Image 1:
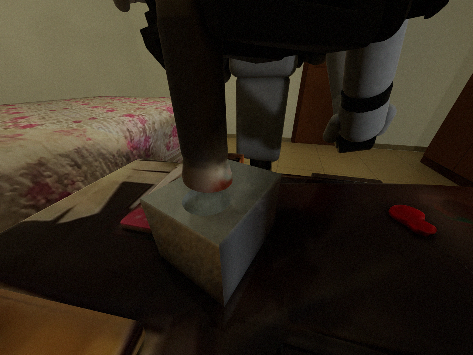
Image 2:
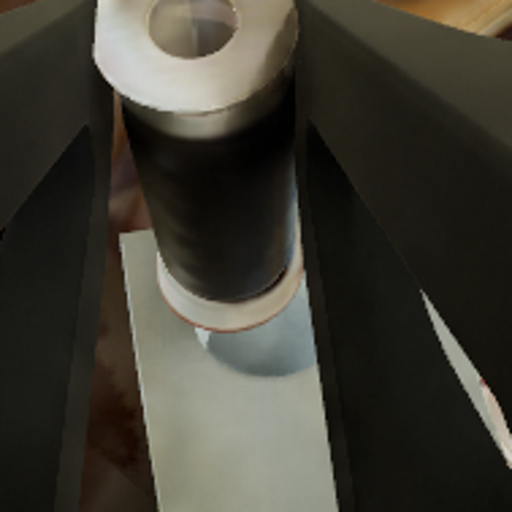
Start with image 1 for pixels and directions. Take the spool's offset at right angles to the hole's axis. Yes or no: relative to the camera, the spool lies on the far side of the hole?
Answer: No

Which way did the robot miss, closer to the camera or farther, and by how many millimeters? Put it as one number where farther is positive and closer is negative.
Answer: -5 mm

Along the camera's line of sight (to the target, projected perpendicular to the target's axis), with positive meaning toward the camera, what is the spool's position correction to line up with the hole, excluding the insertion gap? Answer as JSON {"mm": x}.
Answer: {"mm": -5}

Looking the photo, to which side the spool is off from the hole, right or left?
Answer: Right

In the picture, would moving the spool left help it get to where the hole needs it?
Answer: Yes
